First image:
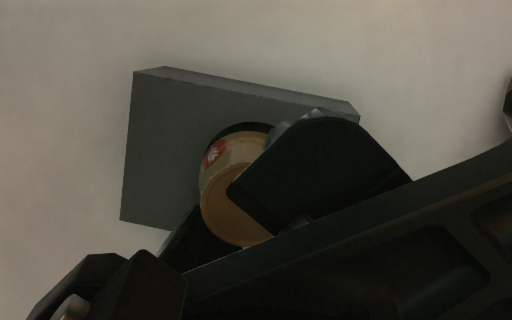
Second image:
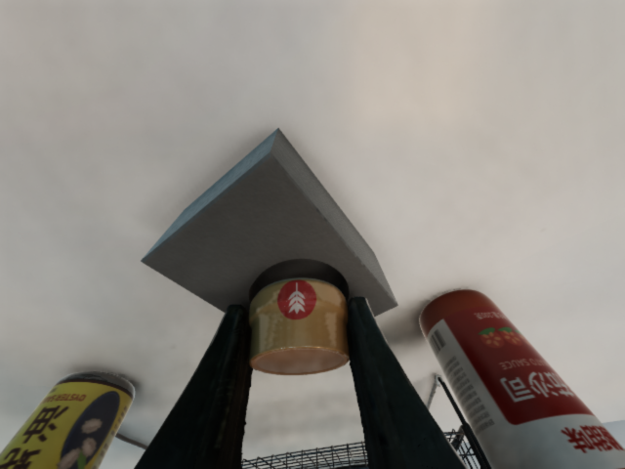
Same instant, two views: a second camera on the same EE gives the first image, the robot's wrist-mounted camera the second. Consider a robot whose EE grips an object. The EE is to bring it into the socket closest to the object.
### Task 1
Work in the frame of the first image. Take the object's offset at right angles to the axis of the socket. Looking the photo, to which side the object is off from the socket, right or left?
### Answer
Left
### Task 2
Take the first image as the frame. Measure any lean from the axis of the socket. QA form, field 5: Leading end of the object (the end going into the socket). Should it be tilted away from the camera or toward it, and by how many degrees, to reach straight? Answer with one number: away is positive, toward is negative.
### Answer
7°
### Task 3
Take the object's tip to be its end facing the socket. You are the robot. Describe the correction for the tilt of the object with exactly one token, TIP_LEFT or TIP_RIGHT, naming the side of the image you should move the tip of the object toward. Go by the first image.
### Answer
TIP_RIGHT
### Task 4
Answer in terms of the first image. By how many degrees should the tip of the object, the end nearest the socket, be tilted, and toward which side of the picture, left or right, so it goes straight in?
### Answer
10° to the right
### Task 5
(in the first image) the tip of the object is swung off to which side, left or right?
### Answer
left
